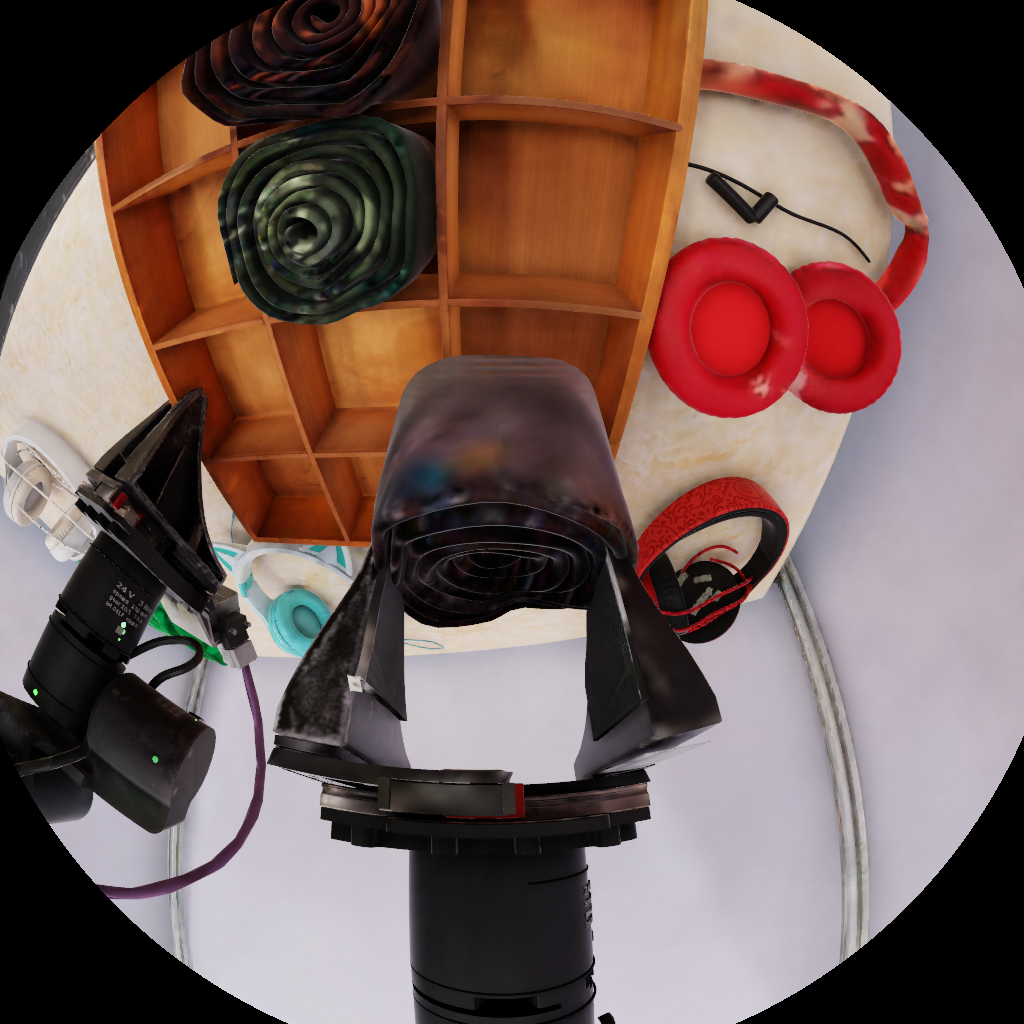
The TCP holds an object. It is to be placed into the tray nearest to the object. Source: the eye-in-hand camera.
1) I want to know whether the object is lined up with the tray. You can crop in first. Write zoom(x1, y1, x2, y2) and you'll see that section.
zoom(300, 230, 720, 650)
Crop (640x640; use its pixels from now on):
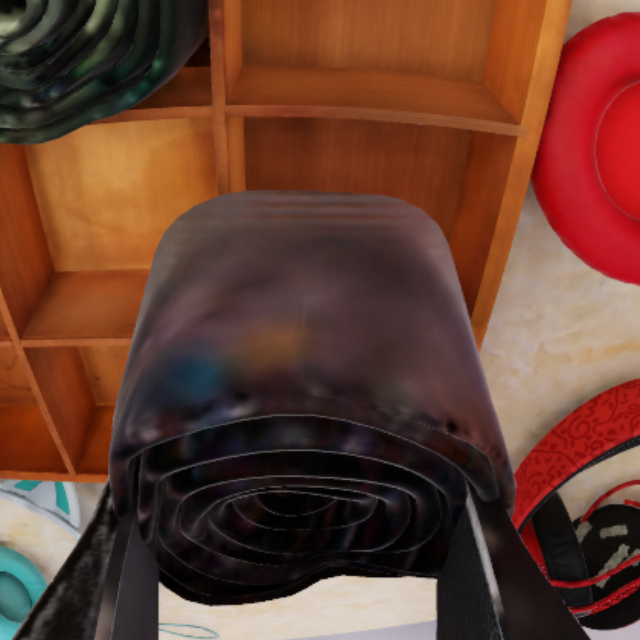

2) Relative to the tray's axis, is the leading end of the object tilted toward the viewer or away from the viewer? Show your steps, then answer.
If it were straight, the object would be seen about 38° from end-on
It's seen about 44° from end-on
Its back end leans 44 - 38 = 6° away from the viewer, so its leading end points toward the viewer
Answer: Toward

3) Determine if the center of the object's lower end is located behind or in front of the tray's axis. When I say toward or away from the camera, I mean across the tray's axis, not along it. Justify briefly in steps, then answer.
Leading end at (300, 312), tray at (363, 243)
Gap along the axis ≈ 25.2 mm
Pushed straight in, it lands at (301, 263)
Its miss has a component of 16.1 px away from the viewer
Scale that way ≈ 2.67 px/mm
Offset = 16.1 / 2.67 = 6.0 mm
Answer: Behind

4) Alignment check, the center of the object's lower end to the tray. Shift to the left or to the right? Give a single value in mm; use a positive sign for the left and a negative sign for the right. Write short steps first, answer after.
Leading end at (300, 312), tray at (363, 243)
Gap along the axis ≈ 25.2 mm
Pushed straight in, it lands at (301, 263)
Its miss has a component of 64.3 px to the left
Scale that way ≈ 3.22 px/mm
Offset = 64.3 / 3.22 = 20.0 mm
Answer: -20.0

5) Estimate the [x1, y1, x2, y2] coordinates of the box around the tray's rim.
[226, 116, 518, 345]

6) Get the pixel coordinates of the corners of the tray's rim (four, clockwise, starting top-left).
(226, 116), (518, 136), (464, 345), (236, 339)

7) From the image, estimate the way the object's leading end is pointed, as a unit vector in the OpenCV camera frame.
[-0.03, -0.82, 0.57]

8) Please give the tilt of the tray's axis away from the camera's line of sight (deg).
32°

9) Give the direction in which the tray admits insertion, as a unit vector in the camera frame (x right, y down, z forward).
[-0.03, -0.76, 0.65]

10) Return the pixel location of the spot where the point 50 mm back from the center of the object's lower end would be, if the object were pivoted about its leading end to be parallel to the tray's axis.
(301, 452)

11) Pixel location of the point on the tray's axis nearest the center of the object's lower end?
(371, 290)

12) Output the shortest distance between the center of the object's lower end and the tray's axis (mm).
20.9 mm
